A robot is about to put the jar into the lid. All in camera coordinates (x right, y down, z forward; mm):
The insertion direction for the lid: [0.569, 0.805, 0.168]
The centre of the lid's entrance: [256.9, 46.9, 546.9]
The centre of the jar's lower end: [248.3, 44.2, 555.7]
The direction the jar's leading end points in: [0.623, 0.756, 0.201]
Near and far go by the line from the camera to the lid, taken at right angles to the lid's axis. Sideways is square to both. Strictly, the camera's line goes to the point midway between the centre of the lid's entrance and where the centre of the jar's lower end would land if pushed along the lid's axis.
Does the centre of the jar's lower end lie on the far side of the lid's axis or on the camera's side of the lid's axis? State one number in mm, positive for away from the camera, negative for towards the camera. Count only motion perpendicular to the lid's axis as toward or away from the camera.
8
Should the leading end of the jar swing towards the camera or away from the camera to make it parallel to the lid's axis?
Towards
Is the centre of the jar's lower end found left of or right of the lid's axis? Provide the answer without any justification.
Left
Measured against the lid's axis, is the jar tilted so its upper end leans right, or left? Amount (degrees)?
Left, 3 degrees
